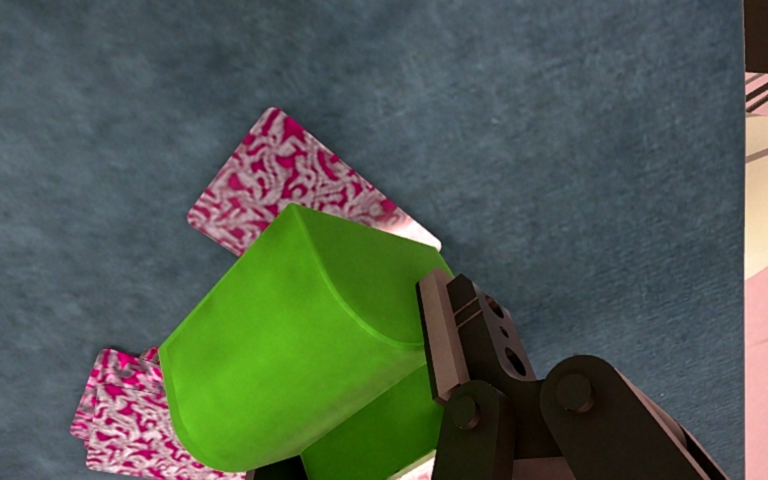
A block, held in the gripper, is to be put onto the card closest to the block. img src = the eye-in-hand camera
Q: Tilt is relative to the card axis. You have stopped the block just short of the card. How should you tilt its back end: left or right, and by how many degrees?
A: Left, 26°
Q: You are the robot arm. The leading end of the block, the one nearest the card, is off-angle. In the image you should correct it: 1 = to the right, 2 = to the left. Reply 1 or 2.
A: 1
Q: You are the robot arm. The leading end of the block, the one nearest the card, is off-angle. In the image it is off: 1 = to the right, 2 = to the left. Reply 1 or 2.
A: 2
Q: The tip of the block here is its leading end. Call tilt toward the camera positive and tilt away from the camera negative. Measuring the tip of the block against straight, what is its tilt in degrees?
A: +28°
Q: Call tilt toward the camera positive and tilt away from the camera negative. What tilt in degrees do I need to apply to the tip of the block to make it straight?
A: -28°
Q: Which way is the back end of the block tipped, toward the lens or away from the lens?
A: Away from the lens
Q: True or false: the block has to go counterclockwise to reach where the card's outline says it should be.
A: False.
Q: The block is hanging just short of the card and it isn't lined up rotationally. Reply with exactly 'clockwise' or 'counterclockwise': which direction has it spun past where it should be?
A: counterclockwise
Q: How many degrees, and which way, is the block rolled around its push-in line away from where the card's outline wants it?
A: 2° counterclockwise.
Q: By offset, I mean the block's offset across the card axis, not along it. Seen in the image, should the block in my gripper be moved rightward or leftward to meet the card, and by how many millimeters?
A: Rightward, 1 mm
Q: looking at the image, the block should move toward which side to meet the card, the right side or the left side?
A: the right side
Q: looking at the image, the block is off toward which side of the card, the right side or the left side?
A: the left side
